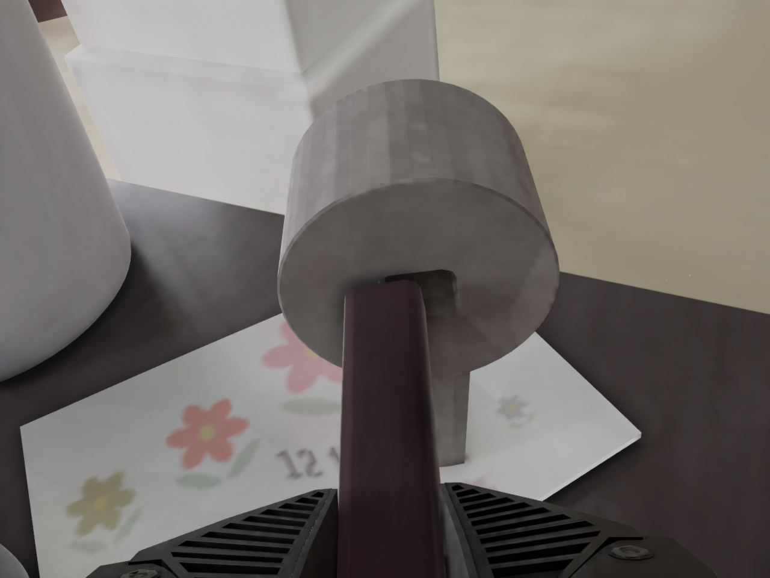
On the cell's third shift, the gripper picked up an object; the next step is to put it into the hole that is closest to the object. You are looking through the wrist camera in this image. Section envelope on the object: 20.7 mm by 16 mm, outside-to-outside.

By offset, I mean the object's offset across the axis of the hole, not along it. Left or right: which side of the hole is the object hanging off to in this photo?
left

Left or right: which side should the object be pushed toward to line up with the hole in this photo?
right

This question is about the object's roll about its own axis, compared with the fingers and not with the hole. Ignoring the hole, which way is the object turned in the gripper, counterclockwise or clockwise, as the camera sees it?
It's turned counterclockwise in the gripper.

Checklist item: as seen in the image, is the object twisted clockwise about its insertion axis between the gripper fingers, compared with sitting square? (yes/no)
No

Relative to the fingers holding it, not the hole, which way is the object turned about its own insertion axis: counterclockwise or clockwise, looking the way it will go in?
Counterclockwise

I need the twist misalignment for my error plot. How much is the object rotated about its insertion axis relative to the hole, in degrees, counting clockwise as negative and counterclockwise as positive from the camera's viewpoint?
3°

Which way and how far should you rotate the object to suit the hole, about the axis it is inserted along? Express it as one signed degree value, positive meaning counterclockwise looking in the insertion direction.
-3°
